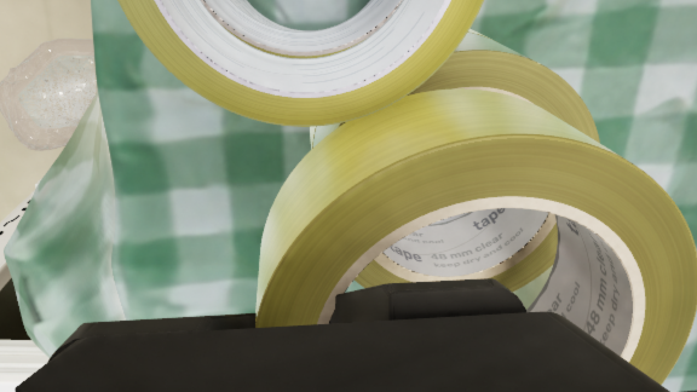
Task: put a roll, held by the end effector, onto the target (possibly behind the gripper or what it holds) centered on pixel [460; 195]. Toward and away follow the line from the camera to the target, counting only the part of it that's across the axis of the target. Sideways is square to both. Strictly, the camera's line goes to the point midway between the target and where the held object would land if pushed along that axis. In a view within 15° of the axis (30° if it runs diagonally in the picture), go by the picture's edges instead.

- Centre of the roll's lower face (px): (437, 261)
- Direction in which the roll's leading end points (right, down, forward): [-0.09, -0.40, 0.91]
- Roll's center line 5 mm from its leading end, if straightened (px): (441, 270)
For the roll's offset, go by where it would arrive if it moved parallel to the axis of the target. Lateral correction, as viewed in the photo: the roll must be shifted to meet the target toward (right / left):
Right
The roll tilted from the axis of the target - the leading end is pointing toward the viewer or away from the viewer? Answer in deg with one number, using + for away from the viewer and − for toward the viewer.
0
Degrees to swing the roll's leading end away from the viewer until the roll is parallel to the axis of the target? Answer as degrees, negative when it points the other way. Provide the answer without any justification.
0
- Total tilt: 1°
